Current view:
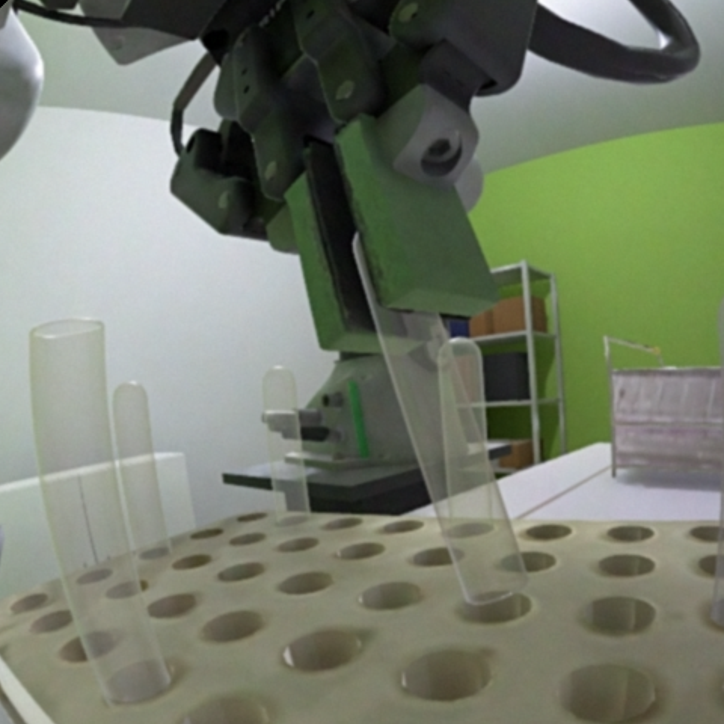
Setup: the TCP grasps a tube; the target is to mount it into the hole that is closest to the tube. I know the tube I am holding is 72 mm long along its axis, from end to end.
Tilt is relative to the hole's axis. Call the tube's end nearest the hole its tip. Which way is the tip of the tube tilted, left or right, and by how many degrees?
Right, 15 degrees

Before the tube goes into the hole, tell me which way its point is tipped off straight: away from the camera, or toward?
Toward

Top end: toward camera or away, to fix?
toward
